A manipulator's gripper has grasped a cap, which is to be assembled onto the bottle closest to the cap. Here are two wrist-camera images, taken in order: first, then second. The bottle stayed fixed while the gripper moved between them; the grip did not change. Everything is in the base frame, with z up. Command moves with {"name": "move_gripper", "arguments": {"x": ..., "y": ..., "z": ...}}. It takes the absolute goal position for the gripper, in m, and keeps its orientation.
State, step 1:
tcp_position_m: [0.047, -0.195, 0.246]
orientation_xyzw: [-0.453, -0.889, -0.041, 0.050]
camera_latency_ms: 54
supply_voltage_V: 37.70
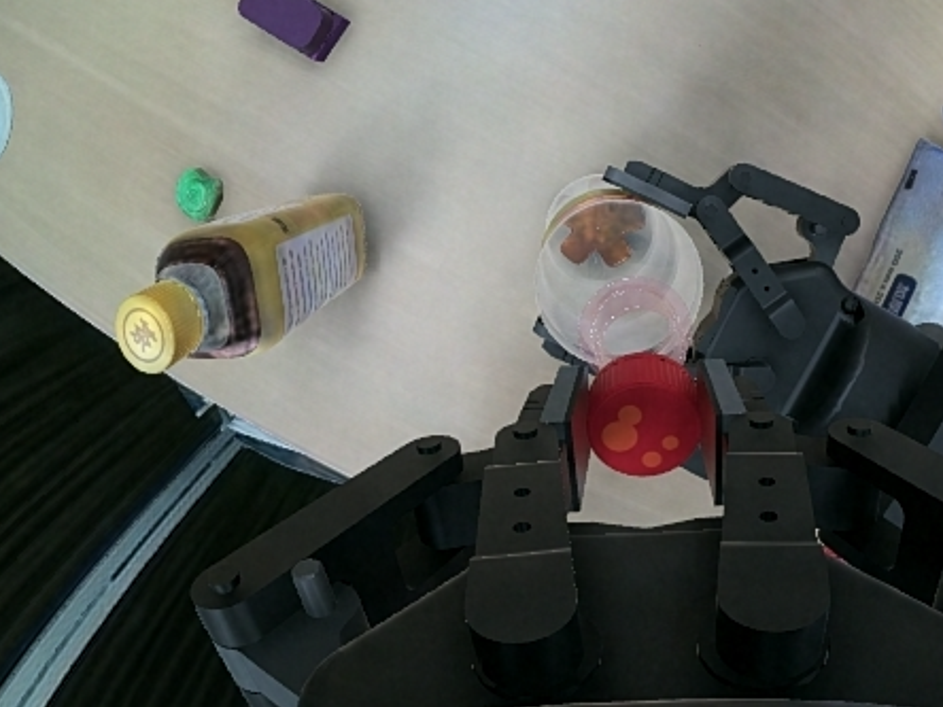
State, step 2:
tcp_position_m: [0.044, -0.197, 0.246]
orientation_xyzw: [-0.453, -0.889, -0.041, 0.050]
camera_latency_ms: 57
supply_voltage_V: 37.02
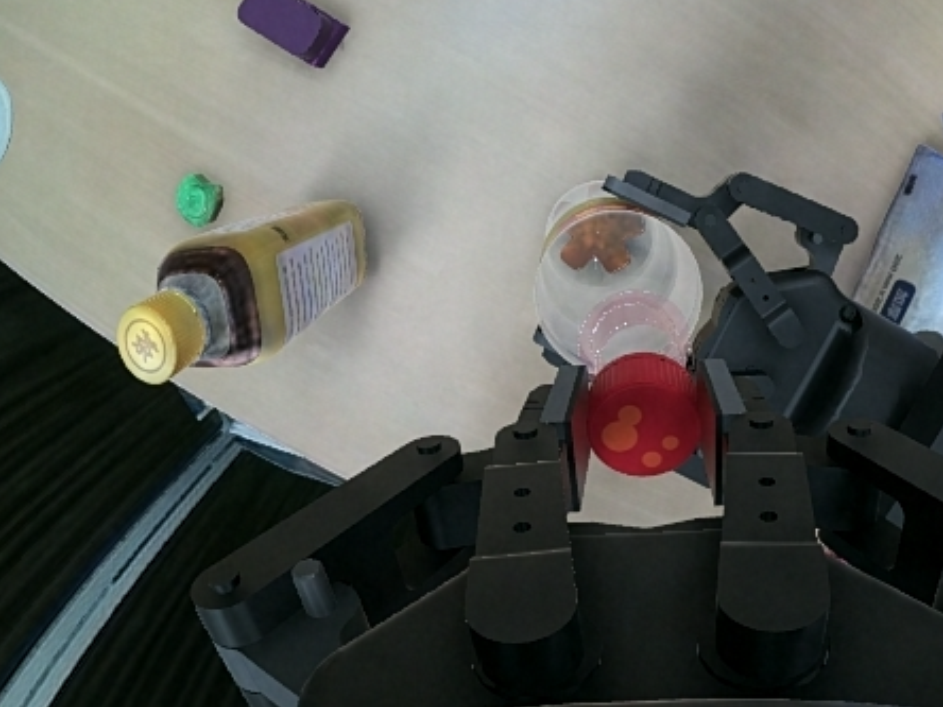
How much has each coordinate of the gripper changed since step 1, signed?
[-0.003, -0.002, 0.000]
